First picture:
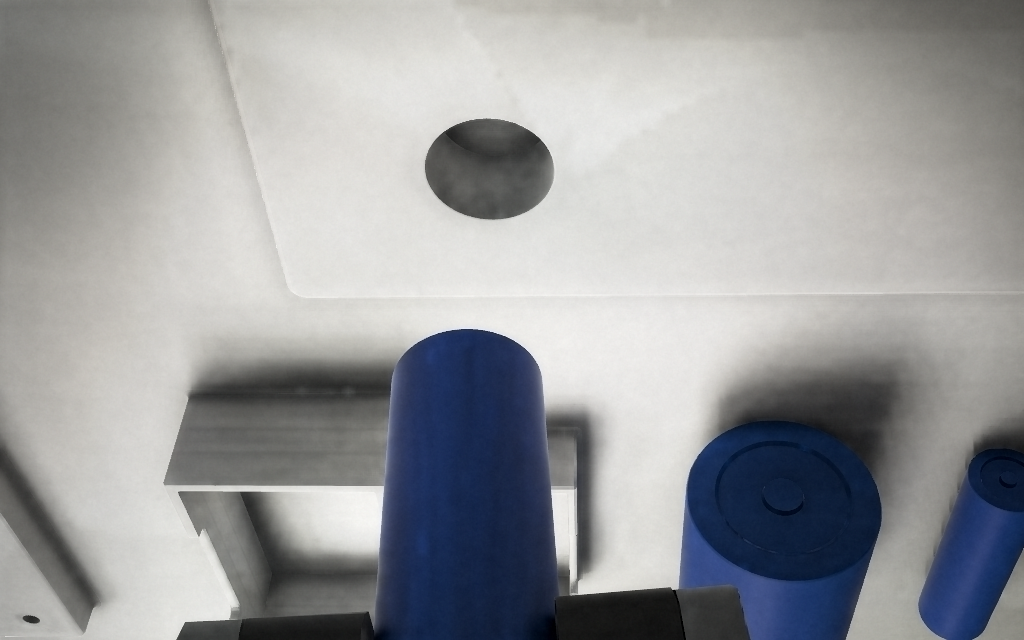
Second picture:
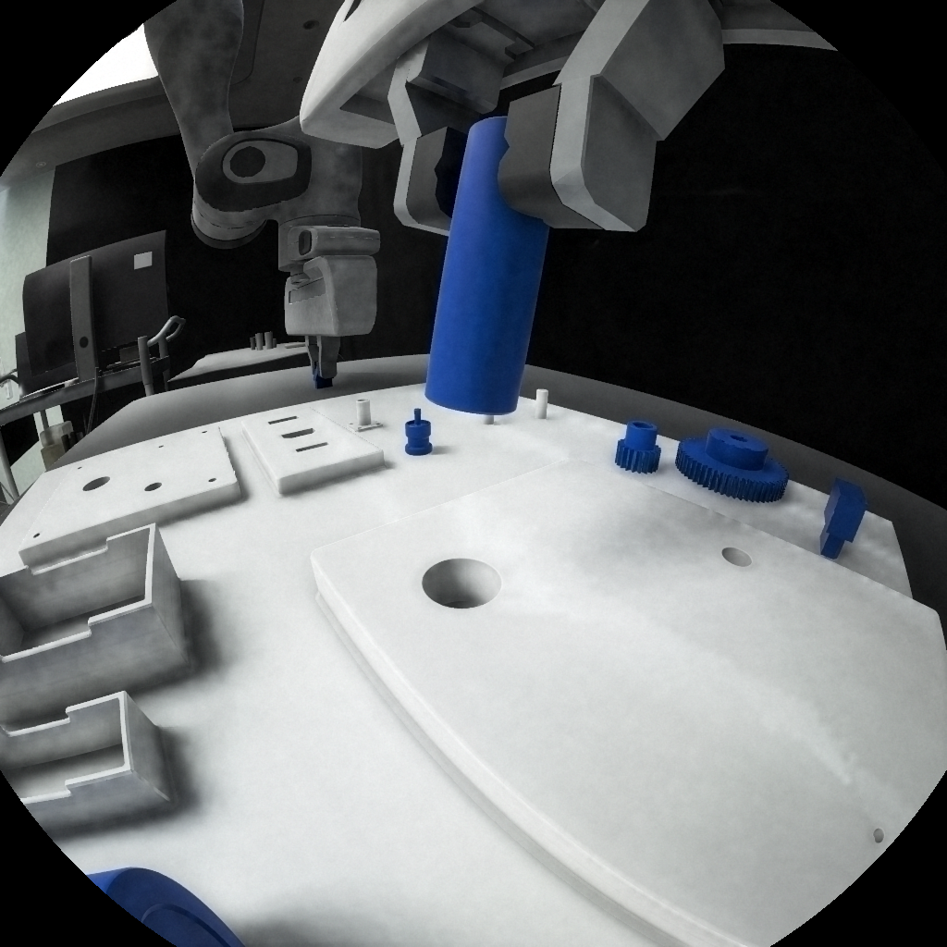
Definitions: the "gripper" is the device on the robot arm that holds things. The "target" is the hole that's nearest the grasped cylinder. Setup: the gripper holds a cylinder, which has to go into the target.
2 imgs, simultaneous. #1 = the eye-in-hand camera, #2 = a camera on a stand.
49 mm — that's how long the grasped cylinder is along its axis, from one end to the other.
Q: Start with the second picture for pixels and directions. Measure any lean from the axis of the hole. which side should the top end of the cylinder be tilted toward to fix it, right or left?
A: left
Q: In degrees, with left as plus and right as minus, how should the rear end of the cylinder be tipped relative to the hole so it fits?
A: +8°
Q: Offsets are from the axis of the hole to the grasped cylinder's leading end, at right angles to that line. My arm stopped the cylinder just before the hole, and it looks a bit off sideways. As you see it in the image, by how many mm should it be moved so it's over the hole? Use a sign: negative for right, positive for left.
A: +1 mm
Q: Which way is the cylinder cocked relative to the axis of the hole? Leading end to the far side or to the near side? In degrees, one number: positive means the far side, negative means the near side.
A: -1
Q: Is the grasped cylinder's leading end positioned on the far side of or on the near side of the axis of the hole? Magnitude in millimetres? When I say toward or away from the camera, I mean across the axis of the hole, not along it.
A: 2 mm to the far side
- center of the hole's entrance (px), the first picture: (489, 171)
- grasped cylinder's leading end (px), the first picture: (467, 383)
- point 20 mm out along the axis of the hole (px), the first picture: (481, 279)
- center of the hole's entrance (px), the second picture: (461, 580)
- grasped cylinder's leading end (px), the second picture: (470, 403)
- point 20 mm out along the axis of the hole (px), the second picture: (461, 497)
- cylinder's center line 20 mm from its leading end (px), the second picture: (489, 288)
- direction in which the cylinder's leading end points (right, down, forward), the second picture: [-0.16, 0.91, 0.38]
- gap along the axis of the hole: 38 mm
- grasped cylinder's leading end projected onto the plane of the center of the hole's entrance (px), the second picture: (468, 576)
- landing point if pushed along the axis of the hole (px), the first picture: (486, 159)
